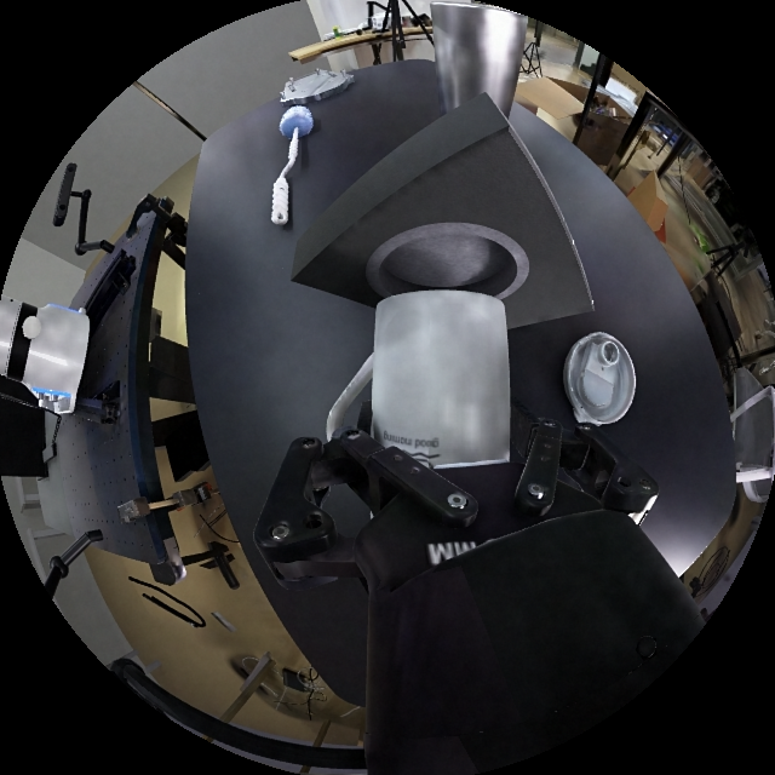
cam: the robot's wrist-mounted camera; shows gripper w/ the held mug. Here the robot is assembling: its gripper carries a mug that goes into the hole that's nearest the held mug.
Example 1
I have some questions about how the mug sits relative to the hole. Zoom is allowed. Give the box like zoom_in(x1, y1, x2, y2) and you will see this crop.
zoom_in(320, 200, 680, 560)
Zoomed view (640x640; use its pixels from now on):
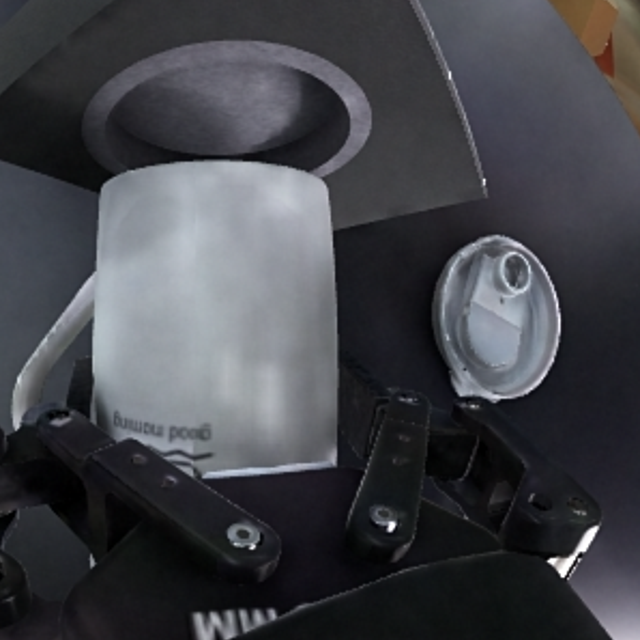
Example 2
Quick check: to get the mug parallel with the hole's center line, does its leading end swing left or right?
Left
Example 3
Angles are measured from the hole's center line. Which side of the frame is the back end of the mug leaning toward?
Left
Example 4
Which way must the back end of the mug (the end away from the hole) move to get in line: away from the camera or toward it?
Toward it
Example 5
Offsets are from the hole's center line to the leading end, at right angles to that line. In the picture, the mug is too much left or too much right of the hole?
Too much left
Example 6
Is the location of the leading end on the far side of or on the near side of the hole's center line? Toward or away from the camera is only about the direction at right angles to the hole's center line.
Far side
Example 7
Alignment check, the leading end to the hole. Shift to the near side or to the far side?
Near side
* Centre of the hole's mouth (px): [229, 138]
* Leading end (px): [215, 185]
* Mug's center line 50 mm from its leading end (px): [217, 345]
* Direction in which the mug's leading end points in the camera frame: [-0.02, -0.99, -0.12]
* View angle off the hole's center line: 59 degrees
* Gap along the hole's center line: 9.9 mm
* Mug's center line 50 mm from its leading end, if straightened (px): [223, 346]
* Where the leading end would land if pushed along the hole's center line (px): [212, 157]
